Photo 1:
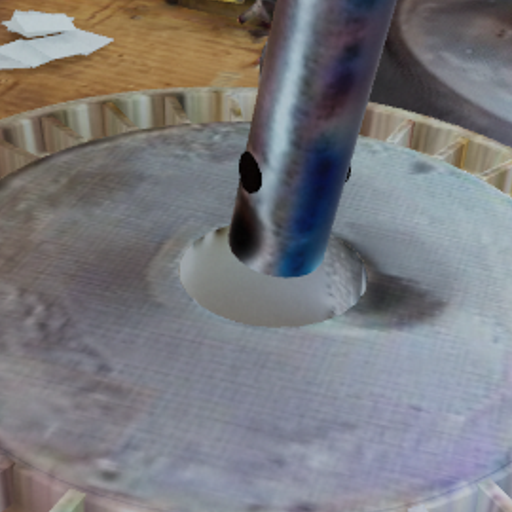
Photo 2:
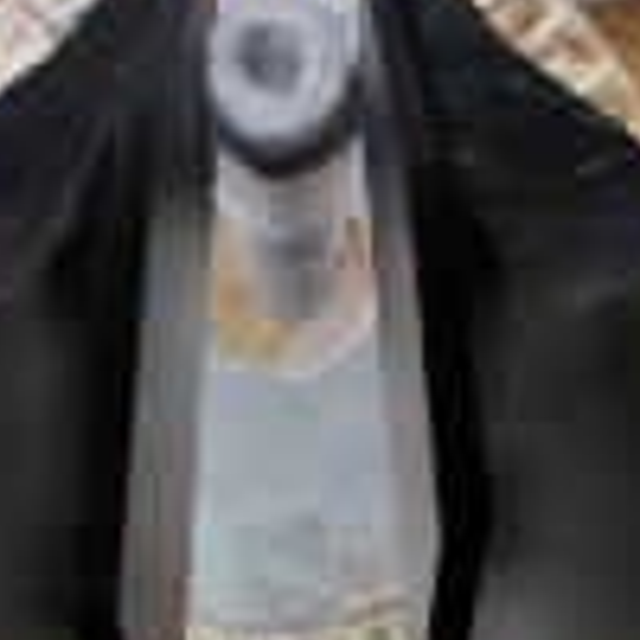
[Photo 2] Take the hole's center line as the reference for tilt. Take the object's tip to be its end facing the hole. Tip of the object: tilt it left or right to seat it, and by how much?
Left by 7.1°
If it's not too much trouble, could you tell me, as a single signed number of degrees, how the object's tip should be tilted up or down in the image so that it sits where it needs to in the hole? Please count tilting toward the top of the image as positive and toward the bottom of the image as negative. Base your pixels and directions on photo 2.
+6.2°
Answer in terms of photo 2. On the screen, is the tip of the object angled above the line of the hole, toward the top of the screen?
No
